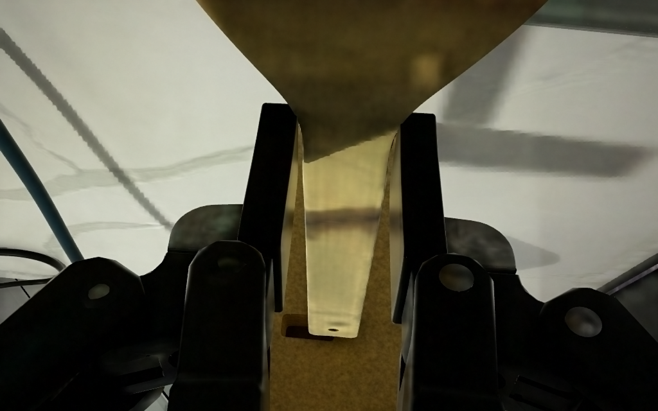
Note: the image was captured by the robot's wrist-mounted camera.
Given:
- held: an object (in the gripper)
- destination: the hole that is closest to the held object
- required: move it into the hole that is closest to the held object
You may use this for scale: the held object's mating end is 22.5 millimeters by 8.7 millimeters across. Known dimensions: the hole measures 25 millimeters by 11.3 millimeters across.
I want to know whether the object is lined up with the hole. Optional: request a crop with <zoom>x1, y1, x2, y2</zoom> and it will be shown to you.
<zoom>240, 240, 410, 410</zoom>
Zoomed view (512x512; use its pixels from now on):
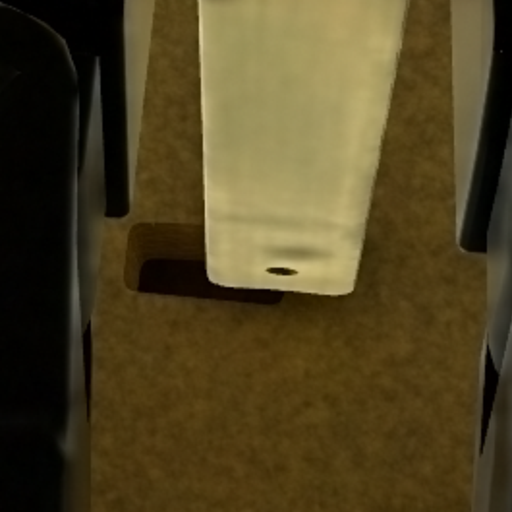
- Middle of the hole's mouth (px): (206, 261)
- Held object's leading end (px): (281, 266)
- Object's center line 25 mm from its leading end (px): (285, 225)
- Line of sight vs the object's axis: 13 degrees
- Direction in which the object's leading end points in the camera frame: [-0.01, 0.40, 0.92]
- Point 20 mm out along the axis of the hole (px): (203, 239)

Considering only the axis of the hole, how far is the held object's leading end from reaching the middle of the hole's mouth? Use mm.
Unclear from nearly end-on: roughly 0 to 9 mm. A side view would settle it.
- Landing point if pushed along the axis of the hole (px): (281, 268)
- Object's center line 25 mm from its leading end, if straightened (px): (284, 238)

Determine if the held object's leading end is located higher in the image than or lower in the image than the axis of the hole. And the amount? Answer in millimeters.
Lower, 1.1 mm

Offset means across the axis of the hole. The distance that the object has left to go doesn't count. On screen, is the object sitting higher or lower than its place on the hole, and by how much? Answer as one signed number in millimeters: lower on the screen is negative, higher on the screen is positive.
-1.1 mm

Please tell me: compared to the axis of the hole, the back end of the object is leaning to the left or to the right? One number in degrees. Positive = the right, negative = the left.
0

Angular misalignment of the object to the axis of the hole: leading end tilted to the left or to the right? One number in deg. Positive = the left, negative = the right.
0

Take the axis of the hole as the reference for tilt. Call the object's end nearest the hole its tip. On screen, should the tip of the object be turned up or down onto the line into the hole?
up

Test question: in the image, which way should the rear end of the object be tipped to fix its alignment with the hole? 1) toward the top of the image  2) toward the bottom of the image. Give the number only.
2
